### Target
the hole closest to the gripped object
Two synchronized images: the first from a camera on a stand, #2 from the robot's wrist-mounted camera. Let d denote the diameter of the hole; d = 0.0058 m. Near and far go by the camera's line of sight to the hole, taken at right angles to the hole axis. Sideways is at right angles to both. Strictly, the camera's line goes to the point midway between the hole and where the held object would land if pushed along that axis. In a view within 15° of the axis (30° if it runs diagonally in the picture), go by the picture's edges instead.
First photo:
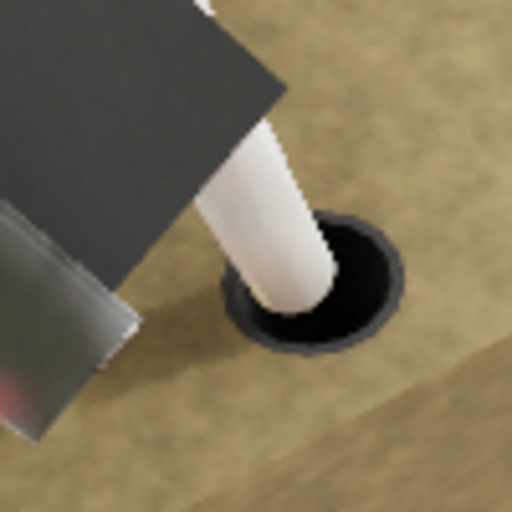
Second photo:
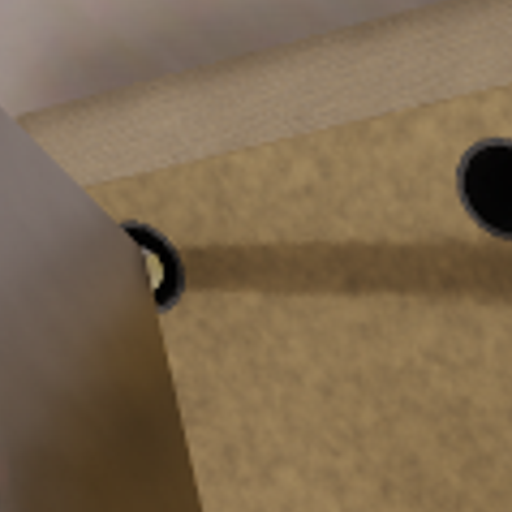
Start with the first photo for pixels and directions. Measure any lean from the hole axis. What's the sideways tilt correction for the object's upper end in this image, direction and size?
Right, 11°
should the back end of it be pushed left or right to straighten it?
right
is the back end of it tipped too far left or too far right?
left
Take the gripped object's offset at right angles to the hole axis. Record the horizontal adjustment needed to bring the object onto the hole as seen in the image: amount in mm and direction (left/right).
1 mm right
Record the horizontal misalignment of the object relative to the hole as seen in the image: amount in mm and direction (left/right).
1 mm left
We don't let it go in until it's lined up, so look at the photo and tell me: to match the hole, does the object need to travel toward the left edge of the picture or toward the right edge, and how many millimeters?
Toward the right edge, 1 mm
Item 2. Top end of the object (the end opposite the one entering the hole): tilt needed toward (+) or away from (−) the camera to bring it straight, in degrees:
-11°
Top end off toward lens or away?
toward
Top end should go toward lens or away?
away
